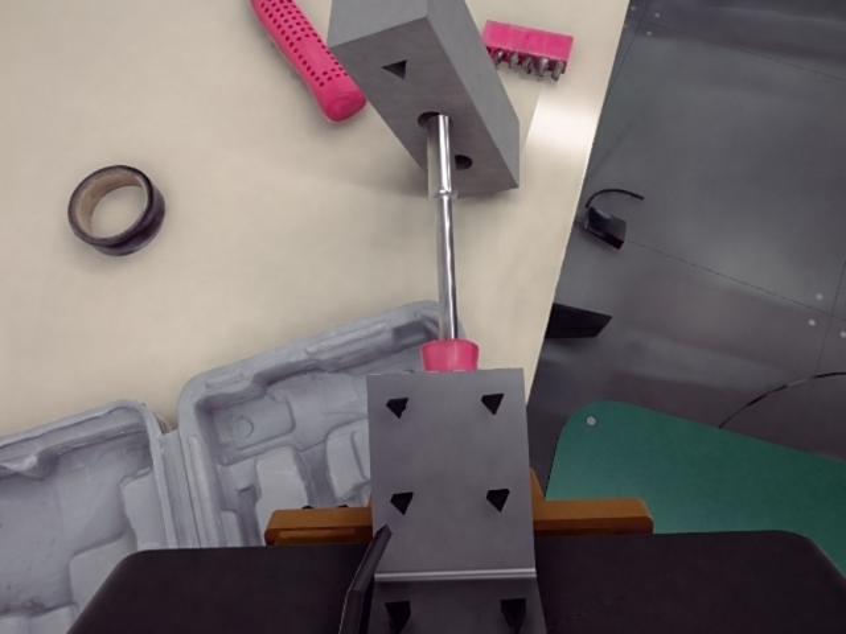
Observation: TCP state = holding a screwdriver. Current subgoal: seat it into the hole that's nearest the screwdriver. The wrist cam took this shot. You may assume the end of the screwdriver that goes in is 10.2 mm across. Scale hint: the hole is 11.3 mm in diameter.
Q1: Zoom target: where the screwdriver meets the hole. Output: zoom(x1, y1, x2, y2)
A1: zoom(380, 70, 520, 210)
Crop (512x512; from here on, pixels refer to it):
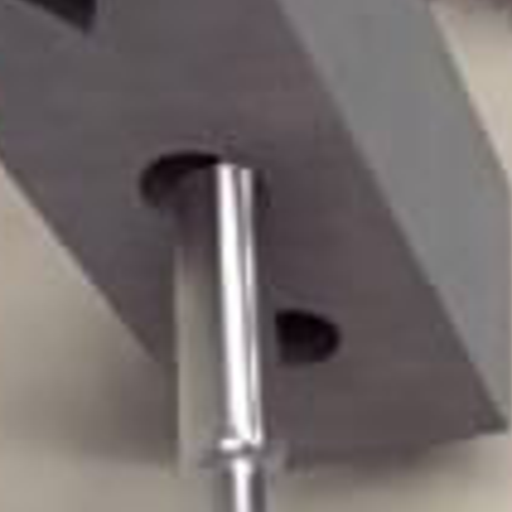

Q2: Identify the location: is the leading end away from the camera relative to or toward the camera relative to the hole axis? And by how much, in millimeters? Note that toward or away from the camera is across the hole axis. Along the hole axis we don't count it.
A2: toward, 2.0 mm

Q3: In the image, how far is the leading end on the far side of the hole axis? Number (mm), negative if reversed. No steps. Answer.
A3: -2.0

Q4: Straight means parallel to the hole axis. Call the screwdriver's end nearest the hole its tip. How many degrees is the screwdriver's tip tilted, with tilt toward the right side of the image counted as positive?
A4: -4.5°

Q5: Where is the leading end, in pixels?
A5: (221, 194)

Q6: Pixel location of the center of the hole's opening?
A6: (192, 187)

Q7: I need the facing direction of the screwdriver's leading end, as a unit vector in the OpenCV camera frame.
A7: [-0.03, -0.94, 0.33]

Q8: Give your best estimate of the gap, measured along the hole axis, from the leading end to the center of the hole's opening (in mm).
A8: 2.2 mm

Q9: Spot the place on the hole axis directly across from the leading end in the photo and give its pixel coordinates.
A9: (191, 204)

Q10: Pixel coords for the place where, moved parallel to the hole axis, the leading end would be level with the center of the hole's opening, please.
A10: (221, 176)

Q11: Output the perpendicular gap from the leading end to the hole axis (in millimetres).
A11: 3.6 mm
